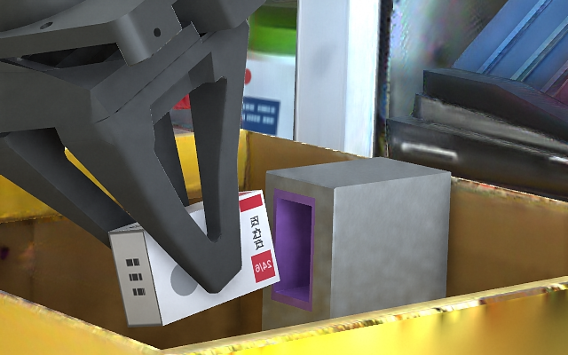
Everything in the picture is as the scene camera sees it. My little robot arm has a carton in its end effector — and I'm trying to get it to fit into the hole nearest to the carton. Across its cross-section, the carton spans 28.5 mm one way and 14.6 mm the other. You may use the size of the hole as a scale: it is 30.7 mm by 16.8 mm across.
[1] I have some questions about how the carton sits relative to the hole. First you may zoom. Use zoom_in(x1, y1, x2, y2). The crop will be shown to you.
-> zoom_in(50, 5, 400, 355)
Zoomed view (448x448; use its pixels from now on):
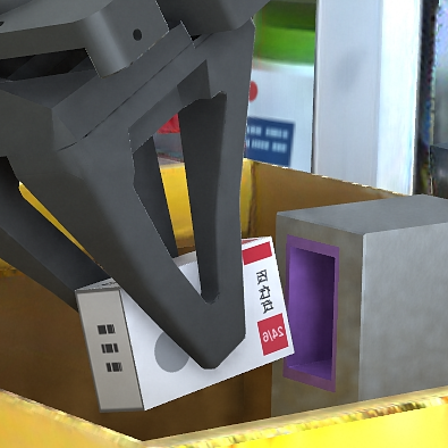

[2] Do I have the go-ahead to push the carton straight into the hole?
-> Not yet. Swing the carton's tail end 7° up in the image and 8° away from the camera, pivoting on its leading end. Twist it 12° clockwise, as seen from its tail end. Move the carton 6.0 mm down in the image and 4.2 mm away from the camera. Then push it straight in.

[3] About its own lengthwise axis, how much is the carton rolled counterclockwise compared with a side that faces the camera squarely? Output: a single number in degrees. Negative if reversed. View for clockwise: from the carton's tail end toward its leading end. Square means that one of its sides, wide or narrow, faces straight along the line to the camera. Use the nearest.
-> -11
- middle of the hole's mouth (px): (310, 313)
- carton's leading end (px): (263, 295)
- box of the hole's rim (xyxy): [286, 246, 335, 380]
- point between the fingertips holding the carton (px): (199, 355)
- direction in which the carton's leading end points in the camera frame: [0.63, -0.21, 0.75]
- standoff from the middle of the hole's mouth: 17.4 mm
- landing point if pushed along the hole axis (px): (317, 287)
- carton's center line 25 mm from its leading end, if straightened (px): (180, 308)
